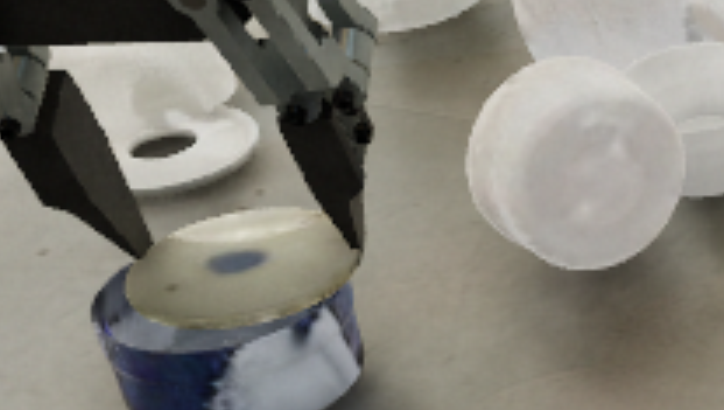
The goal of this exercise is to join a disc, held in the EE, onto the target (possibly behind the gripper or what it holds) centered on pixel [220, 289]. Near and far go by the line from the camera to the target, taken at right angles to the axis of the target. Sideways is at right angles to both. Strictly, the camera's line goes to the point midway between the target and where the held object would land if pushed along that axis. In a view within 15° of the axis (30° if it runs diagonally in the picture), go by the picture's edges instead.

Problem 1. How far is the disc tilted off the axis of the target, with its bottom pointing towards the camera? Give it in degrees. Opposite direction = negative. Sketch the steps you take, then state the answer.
If it were straight, the disc would be seen about 62° from end-on
It's seen about 63° from end-on
Its back end leans 63 - 62 = 1° away from the camera, so its bottom points towards the camera
Answer: +1
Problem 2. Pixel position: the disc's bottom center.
(246, 272)
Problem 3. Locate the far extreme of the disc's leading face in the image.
(231, 222)
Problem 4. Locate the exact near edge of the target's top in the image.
(237, 348)
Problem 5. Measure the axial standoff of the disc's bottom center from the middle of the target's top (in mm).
1.4
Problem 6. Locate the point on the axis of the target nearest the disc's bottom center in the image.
(218, 284)
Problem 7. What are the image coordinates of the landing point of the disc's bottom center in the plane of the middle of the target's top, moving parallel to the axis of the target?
(247, 277)
